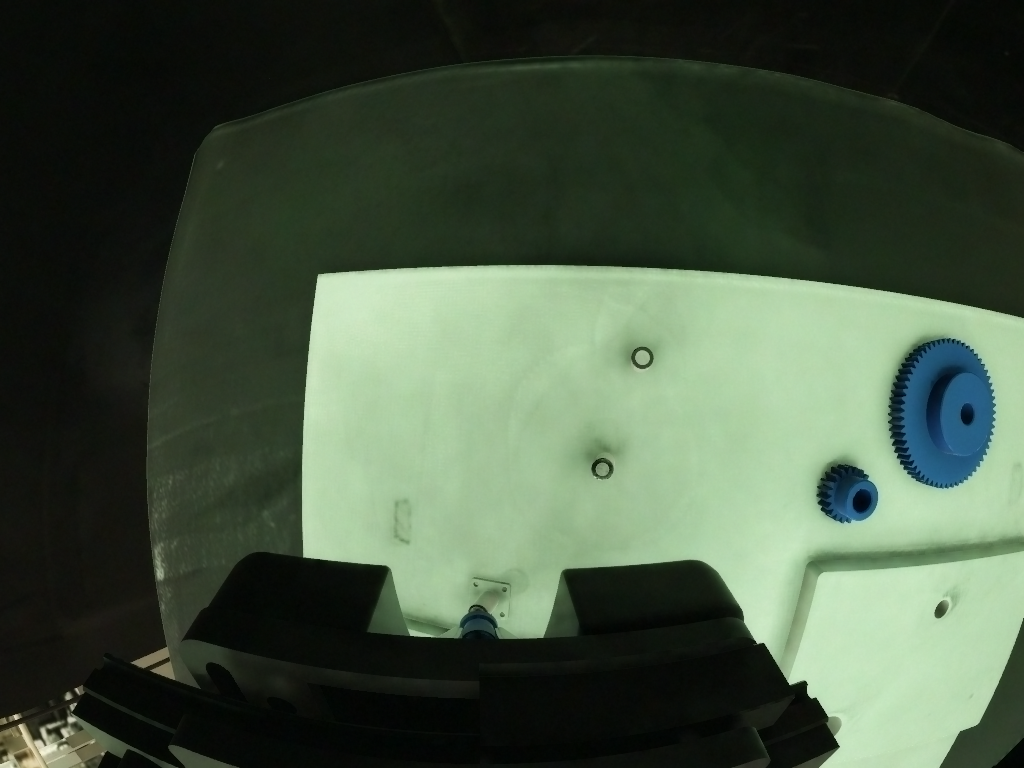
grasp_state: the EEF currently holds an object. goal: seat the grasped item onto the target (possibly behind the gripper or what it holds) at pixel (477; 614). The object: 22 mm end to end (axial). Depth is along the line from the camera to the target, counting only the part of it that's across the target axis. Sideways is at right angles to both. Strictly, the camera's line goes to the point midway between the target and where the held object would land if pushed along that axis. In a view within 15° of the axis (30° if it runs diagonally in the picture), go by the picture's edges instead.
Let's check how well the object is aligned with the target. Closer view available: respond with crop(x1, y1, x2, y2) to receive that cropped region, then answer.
crop(440, 570, 540, 670)
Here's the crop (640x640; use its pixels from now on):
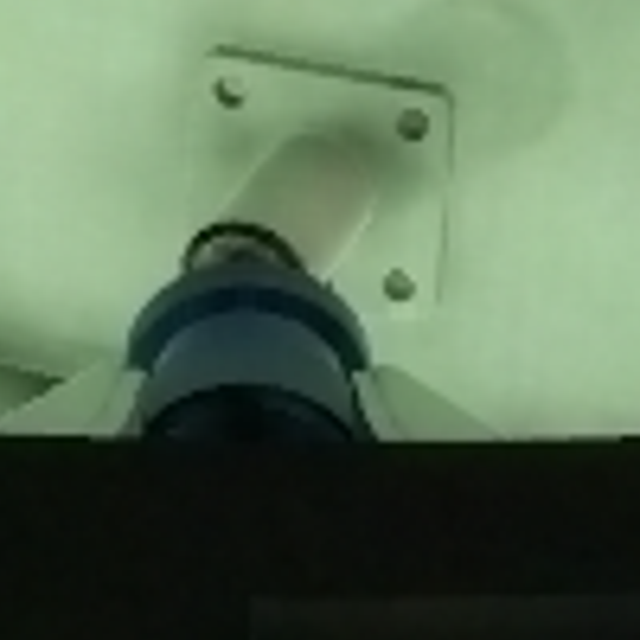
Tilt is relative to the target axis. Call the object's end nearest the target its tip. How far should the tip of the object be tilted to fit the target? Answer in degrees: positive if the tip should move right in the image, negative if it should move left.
+15°
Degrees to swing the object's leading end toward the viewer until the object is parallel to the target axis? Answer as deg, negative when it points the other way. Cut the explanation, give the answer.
10
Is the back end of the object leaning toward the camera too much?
Yes
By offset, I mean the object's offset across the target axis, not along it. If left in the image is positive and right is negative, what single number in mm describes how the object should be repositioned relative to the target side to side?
+3.1 mm
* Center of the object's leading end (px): [248, 361]
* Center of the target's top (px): [242, 284]
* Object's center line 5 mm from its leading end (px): [248, 401]
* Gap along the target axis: 9.7 mm
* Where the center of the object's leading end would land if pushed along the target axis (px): [298, 292]
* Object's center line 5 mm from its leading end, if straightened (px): [220, 399]
